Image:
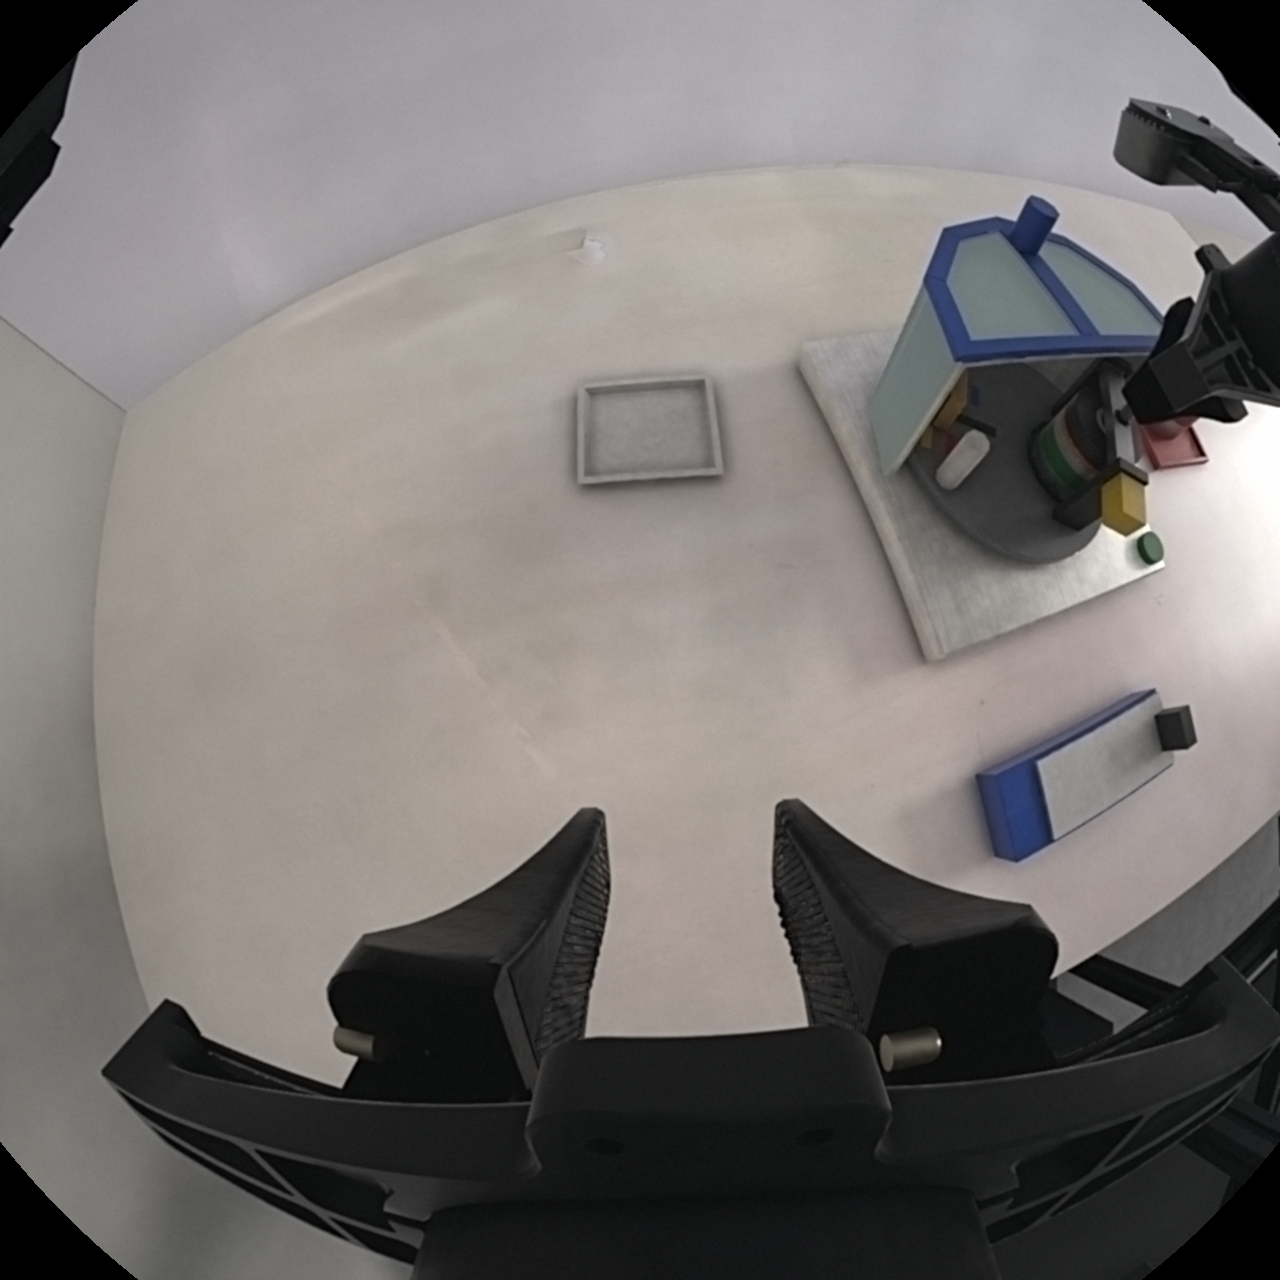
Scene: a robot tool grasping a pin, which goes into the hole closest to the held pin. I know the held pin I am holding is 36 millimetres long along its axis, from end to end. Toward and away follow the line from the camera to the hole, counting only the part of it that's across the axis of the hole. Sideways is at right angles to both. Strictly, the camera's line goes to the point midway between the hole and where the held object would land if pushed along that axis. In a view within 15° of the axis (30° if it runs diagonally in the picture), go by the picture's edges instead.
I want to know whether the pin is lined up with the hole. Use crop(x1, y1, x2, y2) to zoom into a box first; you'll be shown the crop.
crop(1070, 370, 1170, 470)
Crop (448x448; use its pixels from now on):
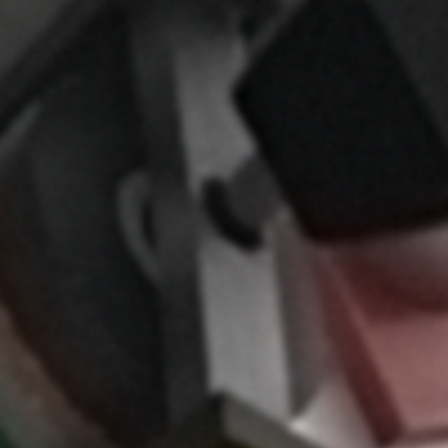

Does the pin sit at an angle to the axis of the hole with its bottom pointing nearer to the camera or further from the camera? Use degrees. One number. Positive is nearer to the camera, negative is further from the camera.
-5
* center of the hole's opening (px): (231, 214)
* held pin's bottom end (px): (243, 206)
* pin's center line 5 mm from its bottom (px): (264, 187)
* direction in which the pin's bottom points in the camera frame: [0.14, 0.17, 0.98]
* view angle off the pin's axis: 52°
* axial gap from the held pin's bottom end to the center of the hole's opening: 2.3 mm
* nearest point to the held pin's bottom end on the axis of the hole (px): (241, 205)
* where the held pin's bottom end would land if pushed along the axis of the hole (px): (233, 215)
